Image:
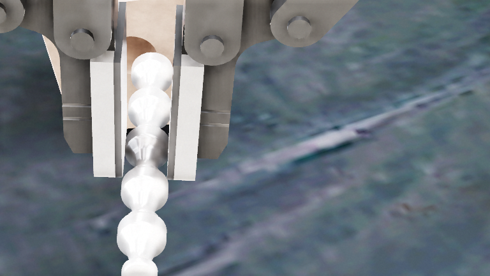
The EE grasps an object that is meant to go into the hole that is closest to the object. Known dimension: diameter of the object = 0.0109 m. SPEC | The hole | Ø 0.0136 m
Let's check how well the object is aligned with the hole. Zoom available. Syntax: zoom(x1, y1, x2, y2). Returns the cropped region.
zoom(50, 0, 290, 240)
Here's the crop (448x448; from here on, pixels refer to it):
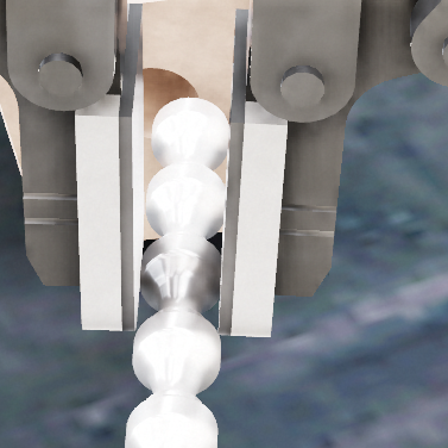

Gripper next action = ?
Tilt the object's back end 7° away from the camera, pivoting on its leading end. Move the object 5.7 mm left and 6.9 mm away from the camera. Then guide it straight in.

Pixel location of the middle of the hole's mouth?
[154, 103]

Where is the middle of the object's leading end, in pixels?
[191, 128]

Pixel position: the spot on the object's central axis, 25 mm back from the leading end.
[184, 232]

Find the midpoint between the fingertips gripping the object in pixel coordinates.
[180, 244]

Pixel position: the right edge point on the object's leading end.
[229, 132]

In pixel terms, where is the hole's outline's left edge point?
[108, 99]

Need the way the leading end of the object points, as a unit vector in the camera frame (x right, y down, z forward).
[-0.02, -0.60, 0.80]

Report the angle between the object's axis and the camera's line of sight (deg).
34

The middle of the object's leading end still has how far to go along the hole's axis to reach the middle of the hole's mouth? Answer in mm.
12.8 mm

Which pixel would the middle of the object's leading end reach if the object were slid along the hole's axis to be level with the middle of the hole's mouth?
[196, 71]

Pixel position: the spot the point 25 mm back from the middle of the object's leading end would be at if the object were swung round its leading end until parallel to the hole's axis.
[180, 249]
